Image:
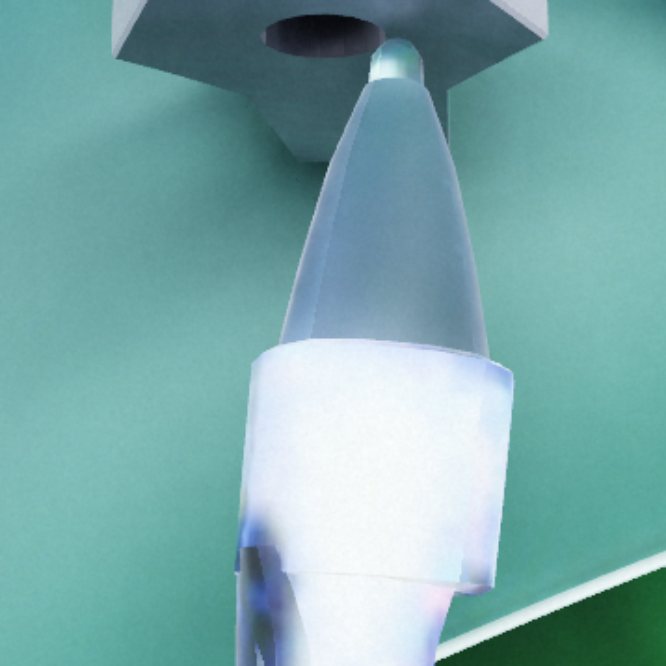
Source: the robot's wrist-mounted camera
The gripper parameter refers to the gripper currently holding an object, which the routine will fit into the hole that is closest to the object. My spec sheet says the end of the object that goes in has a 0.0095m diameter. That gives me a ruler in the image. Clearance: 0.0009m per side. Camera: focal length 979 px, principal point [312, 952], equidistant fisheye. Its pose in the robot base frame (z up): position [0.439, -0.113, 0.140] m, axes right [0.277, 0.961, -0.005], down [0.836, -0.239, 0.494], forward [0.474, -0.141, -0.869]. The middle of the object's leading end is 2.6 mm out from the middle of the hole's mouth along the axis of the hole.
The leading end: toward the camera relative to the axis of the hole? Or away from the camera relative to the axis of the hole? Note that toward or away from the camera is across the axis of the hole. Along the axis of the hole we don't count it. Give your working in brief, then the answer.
Leading end at [397, 44], hole at [323, 37]
Gap along the axis ≈ 2.6 mm
Pushed straight in, it lands at [396, 21]
Its miss has a component of 16.5 px toward the camera
Scale that way ≈ 4.03 px/mm
Offset = 16.5 / 4.03 = 4.1 mm
Final answer: toward
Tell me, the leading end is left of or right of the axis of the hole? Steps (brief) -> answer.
Leading end at [397, 44], hole at [323, 37]
Gap along the axis ≈ 2.6 mm
Pushed straight in, it lands at [396, 21]
Its miss has a component of 73.6 px right
Scale that way ≈ 11.35 px/mm
Offset = 73.6 / 11.35 = 6.5 mm
Final answer: right
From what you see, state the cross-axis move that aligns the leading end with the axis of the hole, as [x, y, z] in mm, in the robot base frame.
[-1.8, -6.1, -4.4]
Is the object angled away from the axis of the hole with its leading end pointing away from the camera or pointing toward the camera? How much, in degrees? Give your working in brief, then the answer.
If it were straight, the object would be seen about 66° from end-on
It's seen about 57° from end-on
Its back end leans 66 - 57 = 9° toward the camera, so its leading end points away from the camera
Final answer: away, 9°
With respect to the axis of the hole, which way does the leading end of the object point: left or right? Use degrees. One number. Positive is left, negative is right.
-1
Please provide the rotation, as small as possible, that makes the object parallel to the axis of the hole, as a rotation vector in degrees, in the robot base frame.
[3, 9, 1]
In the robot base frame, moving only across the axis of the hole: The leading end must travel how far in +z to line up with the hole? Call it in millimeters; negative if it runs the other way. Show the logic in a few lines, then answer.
Move right ≈ -6.5 mm, along [0.28, 0.96, 0.04]
Move away from the camera ≈ 4.1 mm, along [0.01, 0.04, -1.00]
z: -6.5 × 0.04 + 4.1 × -1.0 = -4.4 mm
Final answer: -4.4
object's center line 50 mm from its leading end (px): [389, 570]
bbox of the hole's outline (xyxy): [261, 14, 385, 57]
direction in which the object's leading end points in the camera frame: [0.02, -0.94, -0.34]
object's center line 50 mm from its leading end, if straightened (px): [392, 567]
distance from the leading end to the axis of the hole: 7.7 mm
